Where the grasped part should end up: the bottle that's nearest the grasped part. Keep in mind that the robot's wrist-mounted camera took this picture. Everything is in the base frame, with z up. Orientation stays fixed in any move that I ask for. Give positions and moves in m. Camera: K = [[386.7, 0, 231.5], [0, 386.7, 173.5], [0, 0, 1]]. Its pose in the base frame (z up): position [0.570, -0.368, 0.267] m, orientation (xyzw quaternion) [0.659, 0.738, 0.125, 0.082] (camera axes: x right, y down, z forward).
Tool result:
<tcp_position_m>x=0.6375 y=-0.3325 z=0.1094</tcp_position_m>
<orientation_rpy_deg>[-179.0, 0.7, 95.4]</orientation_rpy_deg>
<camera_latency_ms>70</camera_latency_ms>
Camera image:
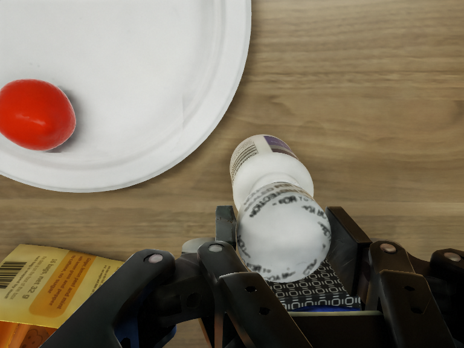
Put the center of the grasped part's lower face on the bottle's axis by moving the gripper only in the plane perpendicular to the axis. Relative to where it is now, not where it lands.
x=0.0038 y=0.0059 z=0.0000
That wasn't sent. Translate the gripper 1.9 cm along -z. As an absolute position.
x=0.6375 y=-0.3325 z=0.0904
